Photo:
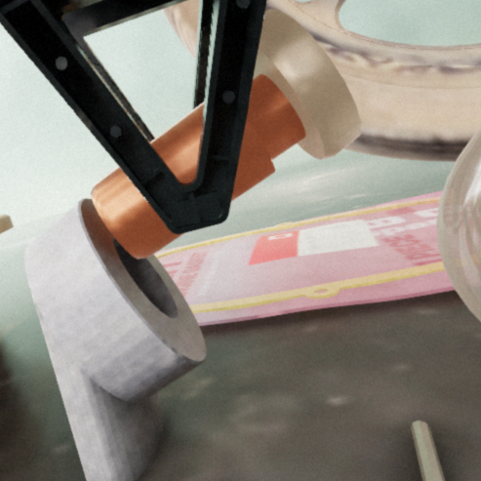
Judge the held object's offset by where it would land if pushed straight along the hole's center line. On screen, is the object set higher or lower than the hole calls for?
higher
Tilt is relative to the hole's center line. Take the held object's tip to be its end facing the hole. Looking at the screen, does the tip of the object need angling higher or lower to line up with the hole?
Lower
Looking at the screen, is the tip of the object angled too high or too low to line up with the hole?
Too high
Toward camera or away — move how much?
6 mm away from the camera.
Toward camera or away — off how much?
6 mm toward the camera.
